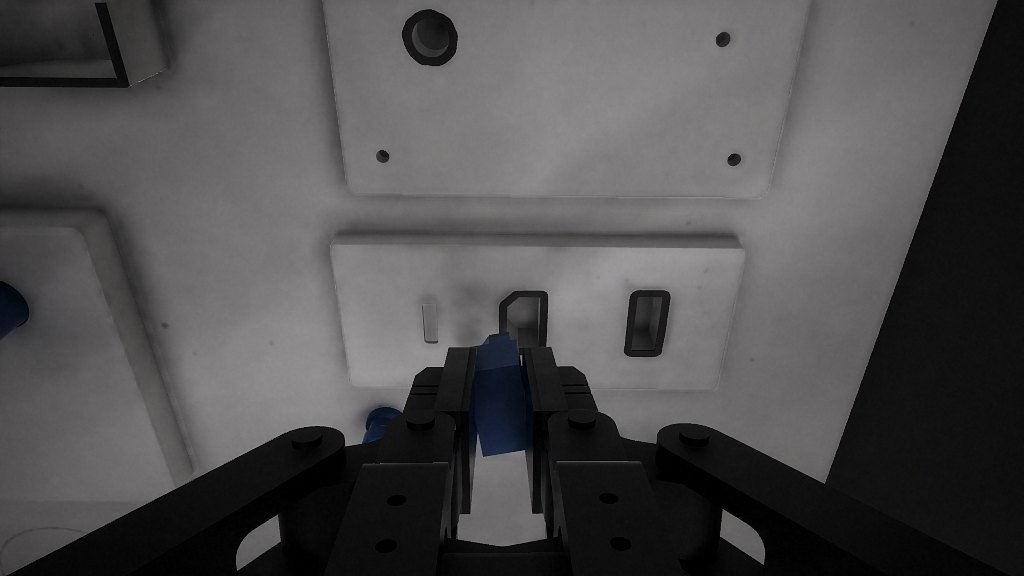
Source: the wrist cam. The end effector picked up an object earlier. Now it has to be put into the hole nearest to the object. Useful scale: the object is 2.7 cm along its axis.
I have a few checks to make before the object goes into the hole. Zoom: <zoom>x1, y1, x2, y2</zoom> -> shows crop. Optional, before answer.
<zoom>390, 180, 680, 470</zoom>
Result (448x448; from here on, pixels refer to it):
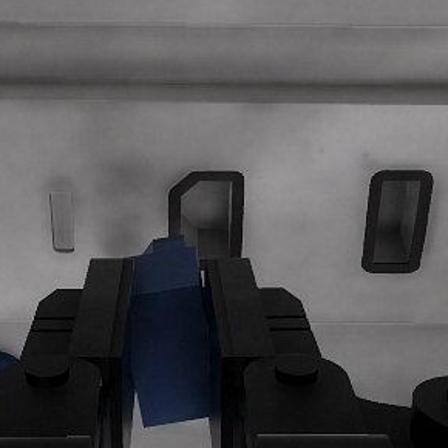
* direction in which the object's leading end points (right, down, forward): [-0.02, -0.28, 0.96]
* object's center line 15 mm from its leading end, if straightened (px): (167, 344)
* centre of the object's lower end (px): (170, 285)
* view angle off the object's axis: 22.7°
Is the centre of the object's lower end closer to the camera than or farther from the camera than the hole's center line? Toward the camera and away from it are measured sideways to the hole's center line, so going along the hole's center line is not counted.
closer
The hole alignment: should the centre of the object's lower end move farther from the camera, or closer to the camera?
farther
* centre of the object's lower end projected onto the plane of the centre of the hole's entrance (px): (172, 208)
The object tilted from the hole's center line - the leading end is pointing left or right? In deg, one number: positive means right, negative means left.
-1.4
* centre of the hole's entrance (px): (205, 222)
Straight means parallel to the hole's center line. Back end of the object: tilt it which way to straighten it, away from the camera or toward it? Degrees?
Away from the camera, 14.6°
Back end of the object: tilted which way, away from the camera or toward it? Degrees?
Toward the camera, 14.6°
